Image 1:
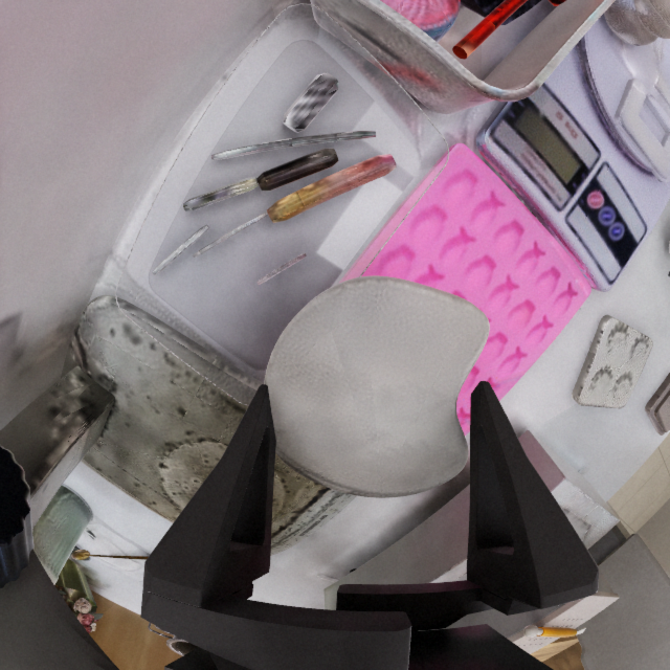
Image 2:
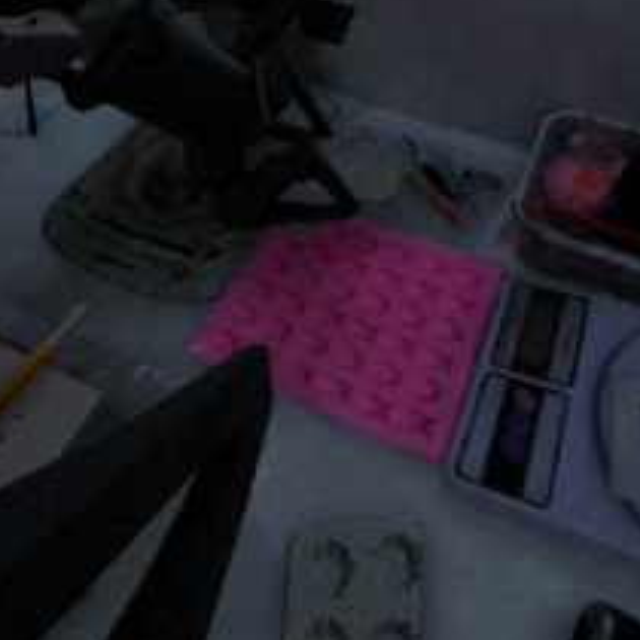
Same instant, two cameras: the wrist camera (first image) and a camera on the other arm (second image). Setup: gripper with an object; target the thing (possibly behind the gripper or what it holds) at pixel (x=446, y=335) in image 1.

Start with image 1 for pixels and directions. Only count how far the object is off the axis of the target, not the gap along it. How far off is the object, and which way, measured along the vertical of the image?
6.6 mm toward the top
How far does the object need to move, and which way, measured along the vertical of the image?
6.6 mm toward the bottom
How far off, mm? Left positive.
55.2 mm
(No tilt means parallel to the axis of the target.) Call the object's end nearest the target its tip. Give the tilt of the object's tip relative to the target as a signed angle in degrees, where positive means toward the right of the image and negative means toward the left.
+9°
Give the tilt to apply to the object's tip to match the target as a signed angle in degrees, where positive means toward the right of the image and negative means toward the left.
-9°
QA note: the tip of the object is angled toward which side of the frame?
Right
